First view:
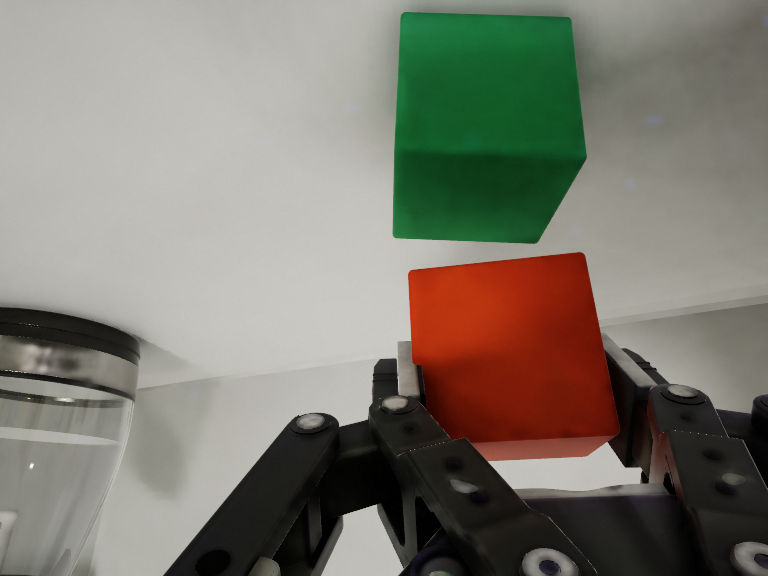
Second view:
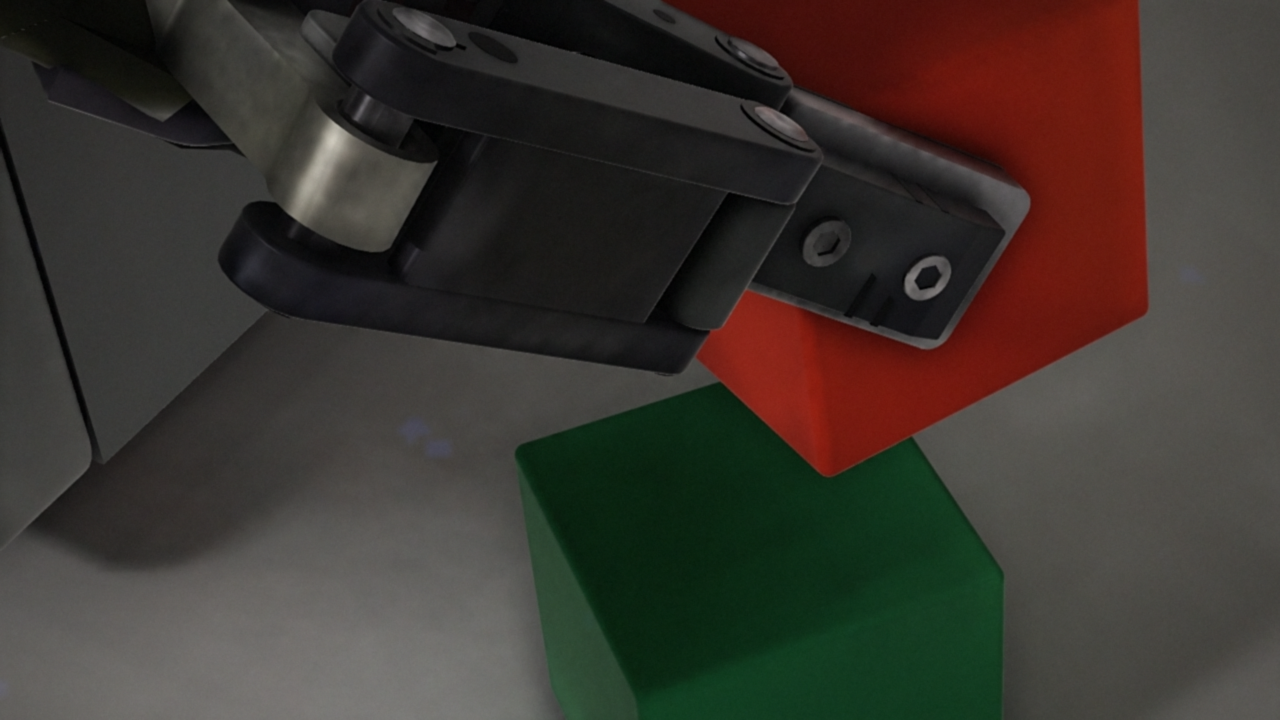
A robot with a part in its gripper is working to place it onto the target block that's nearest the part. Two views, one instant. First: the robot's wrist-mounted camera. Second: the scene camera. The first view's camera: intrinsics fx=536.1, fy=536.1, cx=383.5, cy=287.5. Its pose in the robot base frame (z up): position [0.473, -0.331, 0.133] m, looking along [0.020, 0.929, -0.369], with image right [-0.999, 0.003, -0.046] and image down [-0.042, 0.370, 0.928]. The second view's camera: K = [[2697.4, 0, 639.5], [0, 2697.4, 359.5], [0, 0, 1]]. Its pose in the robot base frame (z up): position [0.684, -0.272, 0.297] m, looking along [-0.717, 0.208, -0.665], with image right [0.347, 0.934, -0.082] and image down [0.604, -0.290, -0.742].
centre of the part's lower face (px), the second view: (879, 304)
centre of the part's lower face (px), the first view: (493, 292)
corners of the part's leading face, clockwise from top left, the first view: (406, 268), (585, 249), (564, 312), (426, 325)
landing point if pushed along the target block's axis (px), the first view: (492, 241)
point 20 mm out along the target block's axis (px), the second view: (741, 391)
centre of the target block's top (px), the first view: (476, 205)
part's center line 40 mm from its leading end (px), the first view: (508, 418)
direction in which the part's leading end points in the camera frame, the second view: [0.14, 0.77, 0.62]
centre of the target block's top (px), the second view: (750, 505)
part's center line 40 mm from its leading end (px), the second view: (850, 42)
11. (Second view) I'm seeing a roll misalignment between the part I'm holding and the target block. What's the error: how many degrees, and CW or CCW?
11° CCW
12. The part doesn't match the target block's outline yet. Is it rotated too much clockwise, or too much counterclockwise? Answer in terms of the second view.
It's rotated too much counterclockwise.
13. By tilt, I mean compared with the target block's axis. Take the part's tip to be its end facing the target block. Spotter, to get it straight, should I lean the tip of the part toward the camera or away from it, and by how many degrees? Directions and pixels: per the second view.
Away from the camera, 3°
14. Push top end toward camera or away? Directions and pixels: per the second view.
toward
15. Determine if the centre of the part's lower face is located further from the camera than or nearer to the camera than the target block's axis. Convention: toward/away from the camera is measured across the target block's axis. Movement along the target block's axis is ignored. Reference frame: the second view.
further
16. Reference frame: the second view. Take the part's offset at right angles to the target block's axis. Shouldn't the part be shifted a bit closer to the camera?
Yes
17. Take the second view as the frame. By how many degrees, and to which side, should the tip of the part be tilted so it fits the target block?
4° to the left
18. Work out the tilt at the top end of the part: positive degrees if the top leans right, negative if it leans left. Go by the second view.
-4°
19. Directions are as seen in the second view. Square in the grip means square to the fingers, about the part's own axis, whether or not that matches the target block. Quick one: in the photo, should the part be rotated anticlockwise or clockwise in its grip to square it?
It should be rotated clockwise in its grip.
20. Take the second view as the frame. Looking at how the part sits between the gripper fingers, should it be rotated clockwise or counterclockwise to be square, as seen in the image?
Clockwise
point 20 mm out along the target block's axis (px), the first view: (477, 266)
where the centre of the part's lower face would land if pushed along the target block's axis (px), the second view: (883, 410)
